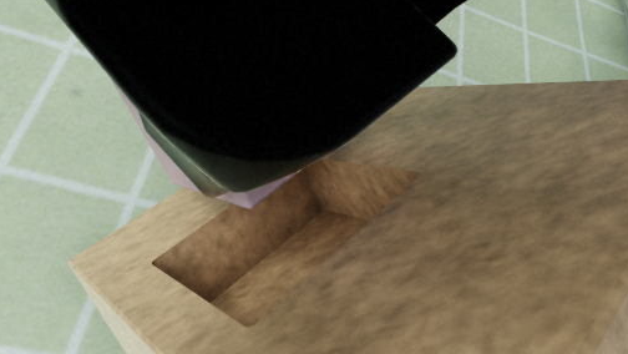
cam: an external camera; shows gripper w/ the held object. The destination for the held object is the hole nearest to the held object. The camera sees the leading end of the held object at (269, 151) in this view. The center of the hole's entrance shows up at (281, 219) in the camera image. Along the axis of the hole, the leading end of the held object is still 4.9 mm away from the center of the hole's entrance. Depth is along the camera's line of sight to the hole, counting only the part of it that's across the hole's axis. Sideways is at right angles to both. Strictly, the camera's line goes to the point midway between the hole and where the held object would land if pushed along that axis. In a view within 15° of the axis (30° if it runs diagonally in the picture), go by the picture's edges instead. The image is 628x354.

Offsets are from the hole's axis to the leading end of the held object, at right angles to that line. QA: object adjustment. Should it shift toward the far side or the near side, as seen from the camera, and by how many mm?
Near side, 24.2 mm

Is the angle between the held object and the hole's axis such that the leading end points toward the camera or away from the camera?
away

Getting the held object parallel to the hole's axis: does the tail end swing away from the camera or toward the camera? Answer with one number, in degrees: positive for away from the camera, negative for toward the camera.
3

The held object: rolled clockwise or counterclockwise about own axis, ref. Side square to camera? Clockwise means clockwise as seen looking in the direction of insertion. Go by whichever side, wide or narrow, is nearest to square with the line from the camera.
counterclockwise

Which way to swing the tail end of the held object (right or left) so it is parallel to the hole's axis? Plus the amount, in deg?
right, 1 degree

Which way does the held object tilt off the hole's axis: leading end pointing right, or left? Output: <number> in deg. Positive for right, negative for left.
1
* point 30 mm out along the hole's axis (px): (209, 72)
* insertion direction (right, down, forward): [0.36, 0.89, 0.28]
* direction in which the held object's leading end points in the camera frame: [0.35, 0.88, 0.33]
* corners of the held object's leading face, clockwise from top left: (171, 185), (281, 110), (371, 116), (251, 212)
